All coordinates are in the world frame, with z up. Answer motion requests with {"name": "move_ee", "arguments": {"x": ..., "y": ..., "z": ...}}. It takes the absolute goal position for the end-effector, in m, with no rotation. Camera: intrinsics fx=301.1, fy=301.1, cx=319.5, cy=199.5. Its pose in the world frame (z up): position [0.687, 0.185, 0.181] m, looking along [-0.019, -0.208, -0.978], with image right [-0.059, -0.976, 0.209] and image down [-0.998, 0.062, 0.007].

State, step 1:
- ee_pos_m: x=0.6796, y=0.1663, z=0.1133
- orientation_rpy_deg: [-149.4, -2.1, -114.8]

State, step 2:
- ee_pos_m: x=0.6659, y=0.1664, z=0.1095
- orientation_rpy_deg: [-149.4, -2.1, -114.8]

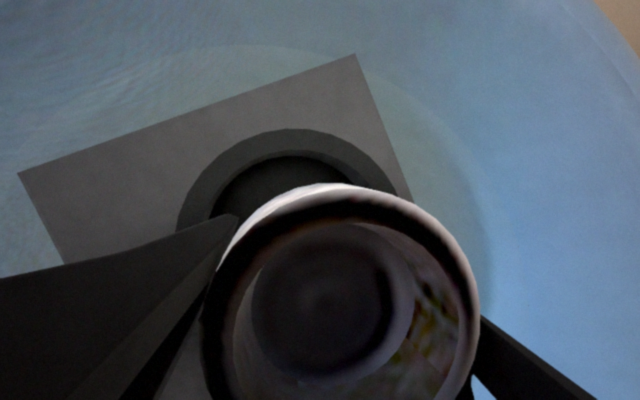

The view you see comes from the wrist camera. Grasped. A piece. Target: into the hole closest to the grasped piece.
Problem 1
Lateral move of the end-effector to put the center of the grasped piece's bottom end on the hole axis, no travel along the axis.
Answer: {"name": "move_ee", "arguments": {"x": 0.6761, "y": 0.1714, "z": 0.1095}}
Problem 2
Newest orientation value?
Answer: [-149.4, -2.1, -114.8]
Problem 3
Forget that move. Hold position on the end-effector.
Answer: {"name": "move_ee", "arguments": {"x": 0.6659, "y": 0.1664, "z": 0.1095}}
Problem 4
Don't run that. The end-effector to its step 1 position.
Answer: {"name": "move_ee", "arguments": {"x": 0.6796, "y": 0.1663, "z": 0.1133}}
